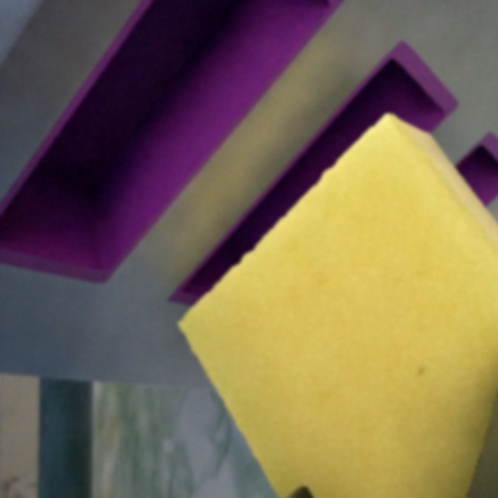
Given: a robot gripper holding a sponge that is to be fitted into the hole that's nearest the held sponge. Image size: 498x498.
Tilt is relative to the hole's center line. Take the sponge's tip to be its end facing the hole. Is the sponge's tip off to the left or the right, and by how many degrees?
The left, 5°
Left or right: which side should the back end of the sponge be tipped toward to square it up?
Left
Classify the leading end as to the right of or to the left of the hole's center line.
left
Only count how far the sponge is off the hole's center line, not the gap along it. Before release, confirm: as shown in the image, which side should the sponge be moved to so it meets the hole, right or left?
Right
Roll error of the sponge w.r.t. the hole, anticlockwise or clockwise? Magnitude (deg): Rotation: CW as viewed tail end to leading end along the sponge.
anticlockwise, 4°
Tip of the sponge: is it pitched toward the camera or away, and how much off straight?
Toward, 20°
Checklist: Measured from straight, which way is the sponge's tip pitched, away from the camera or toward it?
The tip is pitched 20° toward the camera.
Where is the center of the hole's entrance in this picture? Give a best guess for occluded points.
(311, 201)
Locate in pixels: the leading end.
(297, 228)
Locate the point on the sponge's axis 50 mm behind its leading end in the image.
(426, 423)
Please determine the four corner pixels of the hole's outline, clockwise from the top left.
(391, 56), (448, 111), (253, 309), (177, 290)
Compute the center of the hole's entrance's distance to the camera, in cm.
12.8 cm
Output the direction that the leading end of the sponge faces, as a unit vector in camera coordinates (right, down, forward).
[-0.56, -0.80, 0.22]
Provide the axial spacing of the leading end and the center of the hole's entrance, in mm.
5.5 mm
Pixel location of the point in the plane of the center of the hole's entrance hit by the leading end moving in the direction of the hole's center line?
(289, 211)
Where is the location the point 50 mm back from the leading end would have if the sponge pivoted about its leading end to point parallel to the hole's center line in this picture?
(400, 424)
